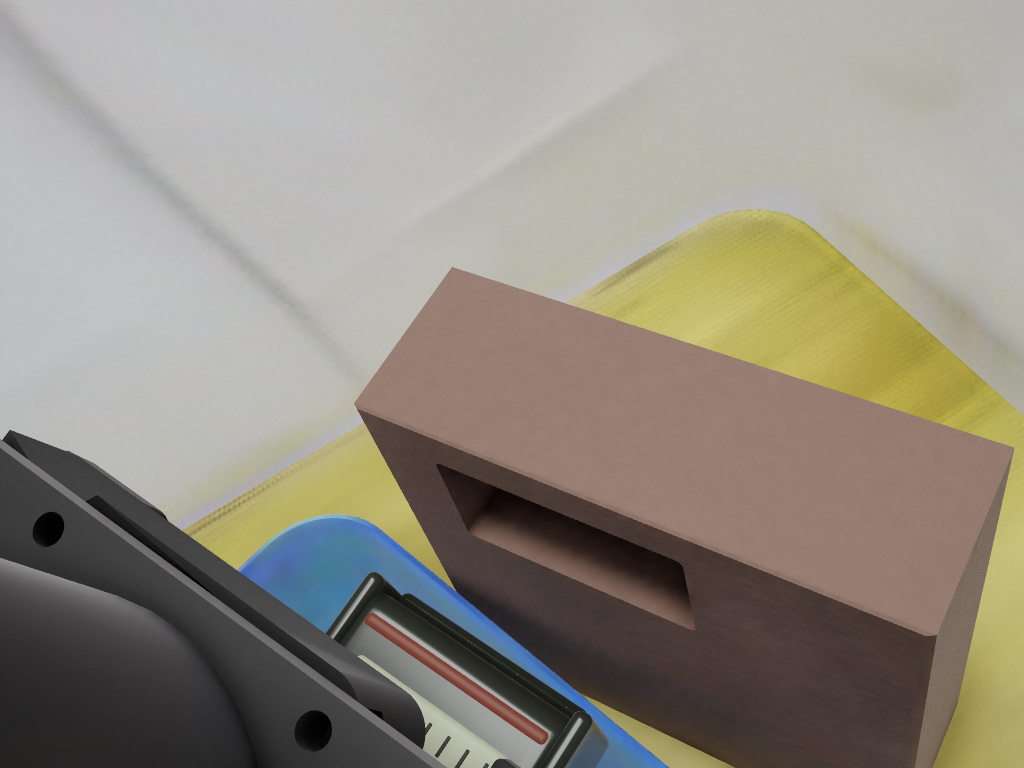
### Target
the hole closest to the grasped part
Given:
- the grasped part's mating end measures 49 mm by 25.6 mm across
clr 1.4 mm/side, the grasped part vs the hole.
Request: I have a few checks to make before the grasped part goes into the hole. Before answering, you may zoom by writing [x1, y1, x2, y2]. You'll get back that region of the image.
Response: [250, 208, 810, 768]
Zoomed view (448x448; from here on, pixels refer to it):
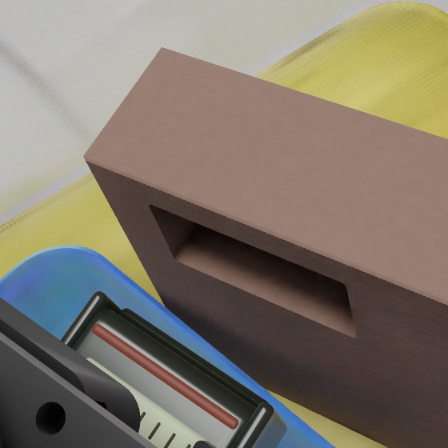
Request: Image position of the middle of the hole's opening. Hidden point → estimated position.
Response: (252, 271)
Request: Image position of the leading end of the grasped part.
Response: (196, 354)
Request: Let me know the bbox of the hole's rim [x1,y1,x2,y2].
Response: [147, 203, 357, 339]
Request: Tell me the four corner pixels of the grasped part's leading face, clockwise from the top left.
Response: (100, 284), (277, 402), (291, 422), (129, 313)
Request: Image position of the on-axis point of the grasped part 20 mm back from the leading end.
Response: (145, 429)
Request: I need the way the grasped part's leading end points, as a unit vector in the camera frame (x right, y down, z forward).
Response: [0.56, -0.79, 0.25]
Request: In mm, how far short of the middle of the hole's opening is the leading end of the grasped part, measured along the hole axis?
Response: 23.4 mm
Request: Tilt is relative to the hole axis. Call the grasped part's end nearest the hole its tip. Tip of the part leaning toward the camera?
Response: Yes
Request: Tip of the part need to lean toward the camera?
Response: No
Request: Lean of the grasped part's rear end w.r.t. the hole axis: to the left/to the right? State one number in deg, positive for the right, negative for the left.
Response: -3
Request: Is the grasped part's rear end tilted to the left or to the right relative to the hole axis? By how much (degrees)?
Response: Left, 3°
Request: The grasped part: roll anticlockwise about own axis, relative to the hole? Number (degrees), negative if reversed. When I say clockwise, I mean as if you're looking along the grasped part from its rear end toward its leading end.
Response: -6
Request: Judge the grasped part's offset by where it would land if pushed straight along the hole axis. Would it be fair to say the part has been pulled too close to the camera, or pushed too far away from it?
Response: pushed
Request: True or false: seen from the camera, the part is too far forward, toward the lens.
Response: False
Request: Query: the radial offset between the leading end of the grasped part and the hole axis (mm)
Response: 2.4 mm
